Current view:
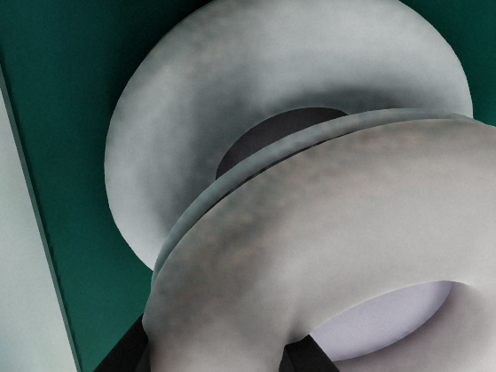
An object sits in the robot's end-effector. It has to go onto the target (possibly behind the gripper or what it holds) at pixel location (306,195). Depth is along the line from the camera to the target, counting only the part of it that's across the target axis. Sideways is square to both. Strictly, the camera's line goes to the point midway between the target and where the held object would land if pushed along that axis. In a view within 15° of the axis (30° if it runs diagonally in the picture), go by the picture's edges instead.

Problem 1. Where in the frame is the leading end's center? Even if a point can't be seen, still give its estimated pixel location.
(342, 267)
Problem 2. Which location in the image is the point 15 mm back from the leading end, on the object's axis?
(368, 322)
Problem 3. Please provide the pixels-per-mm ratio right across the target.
4.1
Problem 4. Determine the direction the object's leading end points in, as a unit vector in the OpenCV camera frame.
[-0.19, -0.62, 0.77]
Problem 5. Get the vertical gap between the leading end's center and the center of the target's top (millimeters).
18
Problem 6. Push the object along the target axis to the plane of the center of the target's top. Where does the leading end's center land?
(315, 213)
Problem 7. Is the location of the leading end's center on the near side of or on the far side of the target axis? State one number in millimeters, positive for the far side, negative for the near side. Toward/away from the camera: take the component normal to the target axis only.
+8
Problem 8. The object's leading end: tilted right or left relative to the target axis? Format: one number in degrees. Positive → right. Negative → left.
+1
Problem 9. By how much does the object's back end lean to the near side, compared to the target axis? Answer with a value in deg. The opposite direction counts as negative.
0
